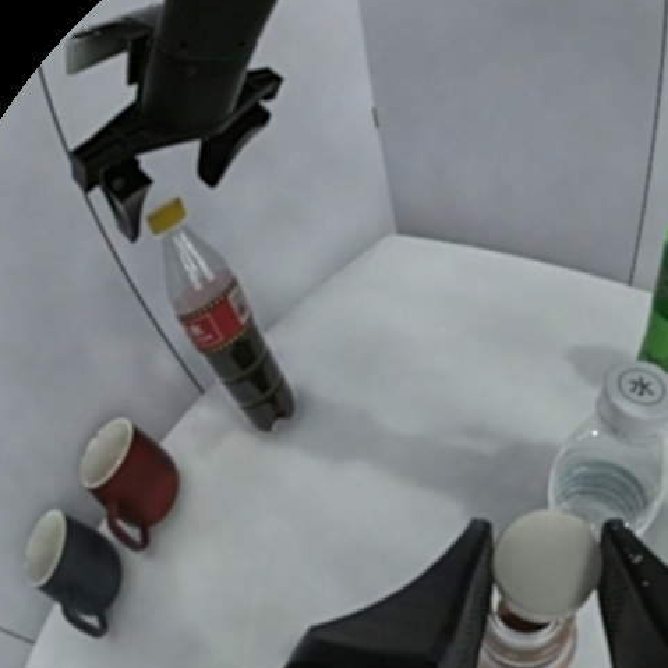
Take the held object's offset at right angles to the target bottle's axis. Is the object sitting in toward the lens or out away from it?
out
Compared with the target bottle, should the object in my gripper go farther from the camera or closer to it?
It should go closer to the camera.
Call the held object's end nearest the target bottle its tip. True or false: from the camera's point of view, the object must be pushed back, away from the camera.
False
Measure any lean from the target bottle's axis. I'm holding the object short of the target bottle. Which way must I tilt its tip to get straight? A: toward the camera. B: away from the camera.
A
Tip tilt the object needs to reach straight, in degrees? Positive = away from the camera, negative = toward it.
-3°
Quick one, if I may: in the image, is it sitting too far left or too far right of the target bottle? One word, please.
right
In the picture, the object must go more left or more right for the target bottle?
More left
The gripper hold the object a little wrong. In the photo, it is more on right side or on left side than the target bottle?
Right side
